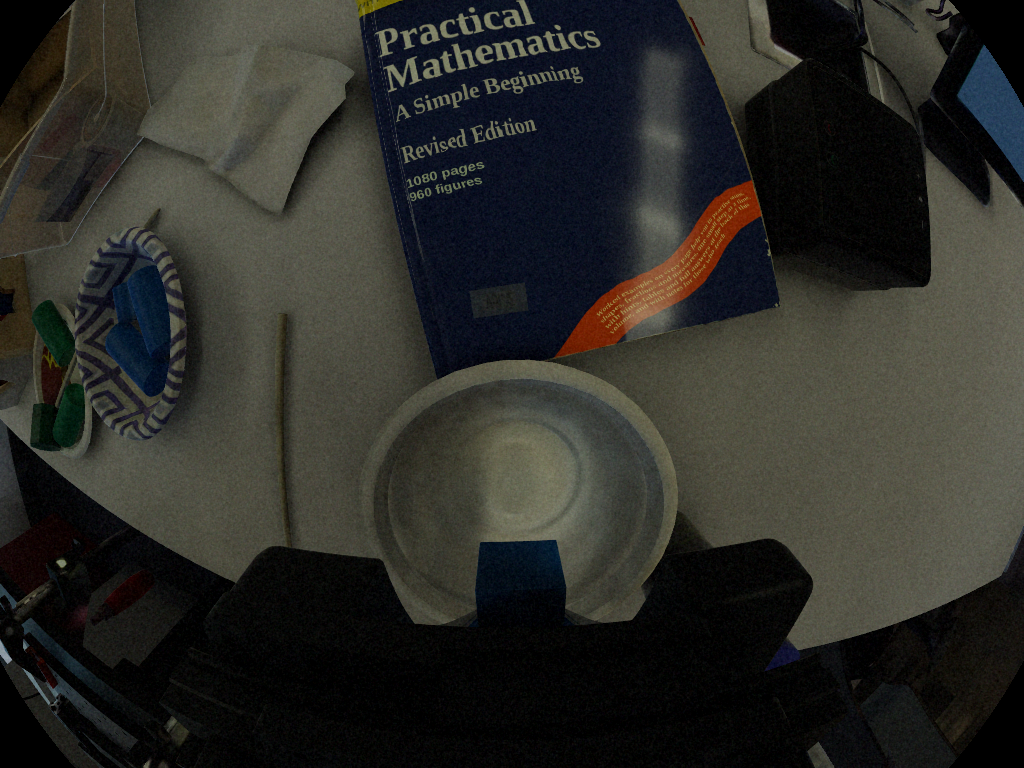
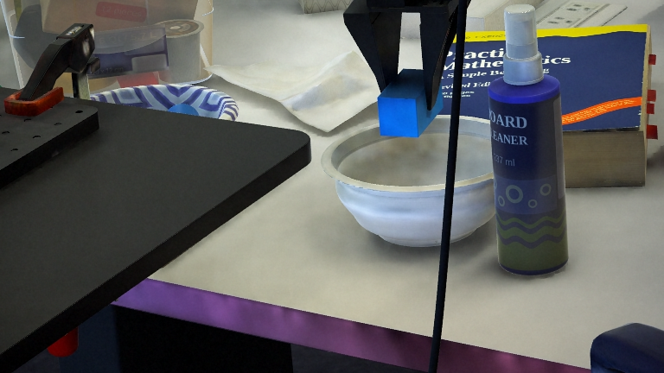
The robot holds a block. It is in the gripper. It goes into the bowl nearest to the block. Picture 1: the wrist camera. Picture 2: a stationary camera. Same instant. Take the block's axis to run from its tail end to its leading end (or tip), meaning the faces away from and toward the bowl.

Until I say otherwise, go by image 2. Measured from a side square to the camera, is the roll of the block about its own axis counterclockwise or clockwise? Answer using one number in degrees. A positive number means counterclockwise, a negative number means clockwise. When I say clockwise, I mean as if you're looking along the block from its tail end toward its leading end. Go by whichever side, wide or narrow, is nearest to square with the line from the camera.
-20
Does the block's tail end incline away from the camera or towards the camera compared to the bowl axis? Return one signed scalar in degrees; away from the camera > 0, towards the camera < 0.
-1
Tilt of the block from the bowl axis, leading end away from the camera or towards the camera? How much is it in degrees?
Away, 1°
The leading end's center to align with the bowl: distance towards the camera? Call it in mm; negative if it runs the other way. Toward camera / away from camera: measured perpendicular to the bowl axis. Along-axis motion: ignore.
-17.3
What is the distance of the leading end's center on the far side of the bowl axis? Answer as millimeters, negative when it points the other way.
-17.3
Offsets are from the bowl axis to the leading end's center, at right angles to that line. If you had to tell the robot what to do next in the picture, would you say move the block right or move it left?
I'd say move it right.
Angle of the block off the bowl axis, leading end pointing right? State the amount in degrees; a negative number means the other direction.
0
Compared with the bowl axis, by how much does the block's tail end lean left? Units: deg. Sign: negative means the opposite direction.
0
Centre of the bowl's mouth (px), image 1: [519, 525]
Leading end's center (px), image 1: [519, 598]
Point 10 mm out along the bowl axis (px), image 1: [520, 536]
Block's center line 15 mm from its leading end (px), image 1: [520, 622]
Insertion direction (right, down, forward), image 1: [-0.02, -0.17, 0.98]
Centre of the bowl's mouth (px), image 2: [424, 151]
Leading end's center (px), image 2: [412, 121]
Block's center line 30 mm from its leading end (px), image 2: [409, 83]
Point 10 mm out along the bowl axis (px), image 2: [423, 139]
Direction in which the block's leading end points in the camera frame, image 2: [0.08, 0.92, 0.38]
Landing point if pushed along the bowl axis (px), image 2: [414, 161]
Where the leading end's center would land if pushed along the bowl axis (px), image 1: [517, 557]
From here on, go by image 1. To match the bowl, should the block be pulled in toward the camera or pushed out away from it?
Pulled in
